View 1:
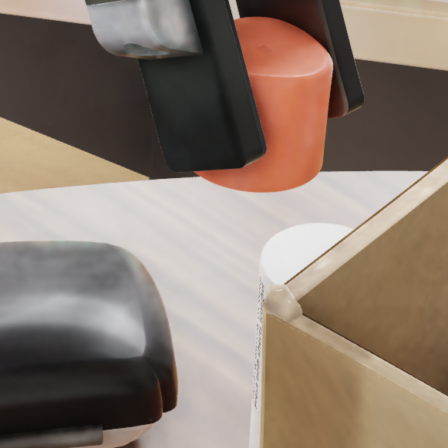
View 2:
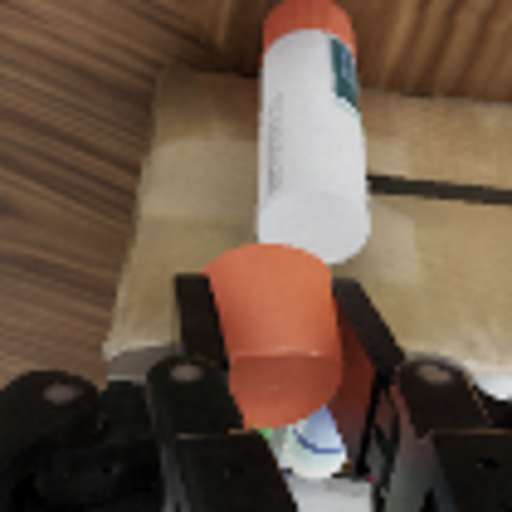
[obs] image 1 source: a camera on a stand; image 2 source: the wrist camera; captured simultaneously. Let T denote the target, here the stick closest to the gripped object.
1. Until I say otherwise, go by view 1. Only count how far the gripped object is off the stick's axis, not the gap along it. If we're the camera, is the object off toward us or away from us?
toward us

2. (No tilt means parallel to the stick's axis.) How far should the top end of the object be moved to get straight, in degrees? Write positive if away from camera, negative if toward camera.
-6°

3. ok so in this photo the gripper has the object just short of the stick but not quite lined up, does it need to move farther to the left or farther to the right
farther to the right

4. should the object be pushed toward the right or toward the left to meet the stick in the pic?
toward the right

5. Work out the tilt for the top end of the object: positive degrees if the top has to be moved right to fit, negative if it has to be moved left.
-2°

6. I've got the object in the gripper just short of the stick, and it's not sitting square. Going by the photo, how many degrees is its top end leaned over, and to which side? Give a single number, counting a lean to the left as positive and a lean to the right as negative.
-2°
